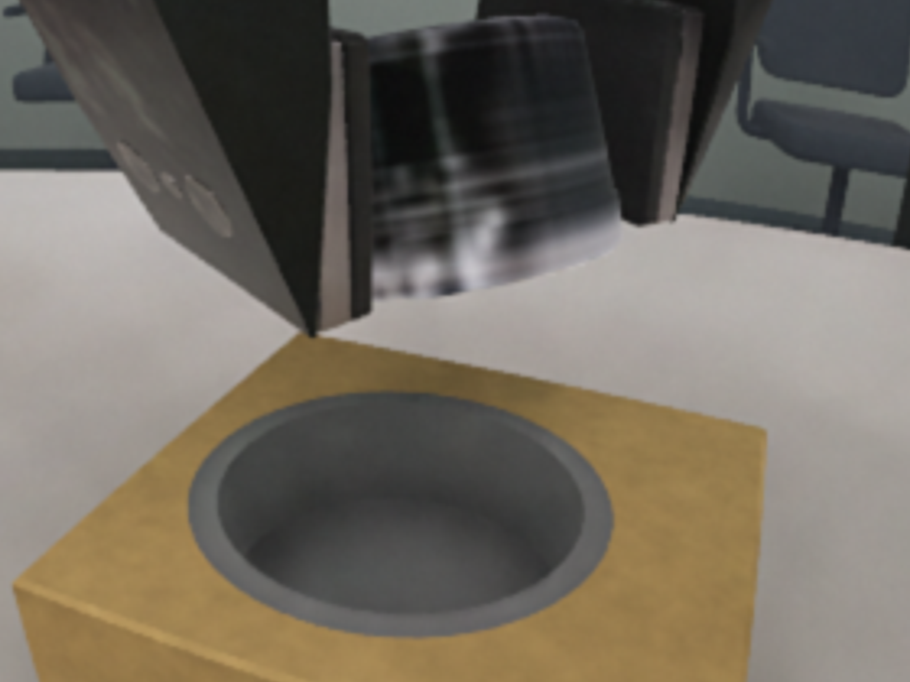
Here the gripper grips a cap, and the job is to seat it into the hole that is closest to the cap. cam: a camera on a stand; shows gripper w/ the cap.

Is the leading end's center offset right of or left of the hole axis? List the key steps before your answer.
Leading end at (449, 261), hole at (400, 491)
Gap along the axis ≈ 17.8 mm
Pushed straight in, it lands at (439, 430)
Its miss has a component of 35.0 px right
Scale that way ≈ 10.55 px/mm
Offset = 35.0 / 10.55 = 3.3 mm
Answer: right
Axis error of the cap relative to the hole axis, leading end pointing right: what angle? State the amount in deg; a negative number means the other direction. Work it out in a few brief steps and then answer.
Leading end at (449, 261)
20 mm back along its center line: (411, 45)
If it were straight, that would be at (460, 43)
The difference has a component of 50.0 px left
At about 11.61 px/mm, that's 50.0 / 11.61 = 4.3 mm
Its upper end leans asin(4.3 / 20) = 12° that way, so its leading end points right
Answer: 12
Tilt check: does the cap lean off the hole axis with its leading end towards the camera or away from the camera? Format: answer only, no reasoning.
towards
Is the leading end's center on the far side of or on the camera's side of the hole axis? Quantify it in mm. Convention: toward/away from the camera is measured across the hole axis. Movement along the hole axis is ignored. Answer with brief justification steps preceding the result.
Leading end at (449, 261), hole at (400, 491)
Gap along the axis ≈ 17.8 mm
Pushed straight in, it lands at (439, 430)
Its miss has a component of 63.2 px away from the camera
Scale that way ≈ 5.6 px/mm
Offset = 63.2 / 5.6 = 11.3 mm
Answer: 11.3 mm to the far side
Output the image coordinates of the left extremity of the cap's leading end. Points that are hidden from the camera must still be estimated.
(279, 290)
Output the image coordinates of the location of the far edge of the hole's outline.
(408, 403)
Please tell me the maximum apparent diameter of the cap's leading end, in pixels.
347
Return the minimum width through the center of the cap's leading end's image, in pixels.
58
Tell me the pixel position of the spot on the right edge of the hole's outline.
(583, 501)
